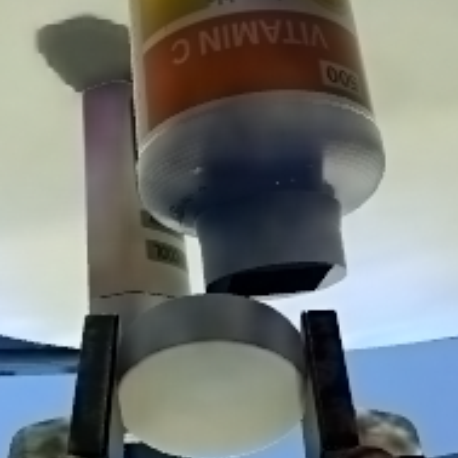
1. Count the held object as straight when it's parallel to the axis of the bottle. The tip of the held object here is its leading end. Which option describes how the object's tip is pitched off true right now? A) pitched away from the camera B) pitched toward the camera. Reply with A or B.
A
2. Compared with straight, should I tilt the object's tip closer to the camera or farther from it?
Closer to the camera.
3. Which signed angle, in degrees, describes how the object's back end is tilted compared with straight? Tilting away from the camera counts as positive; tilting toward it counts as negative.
-32.3°
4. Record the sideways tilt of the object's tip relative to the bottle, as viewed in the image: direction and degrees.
Right, 1.6°
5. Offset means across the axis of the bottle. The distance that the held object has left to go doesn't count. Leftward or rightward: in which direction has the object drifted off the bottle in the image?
Leftward
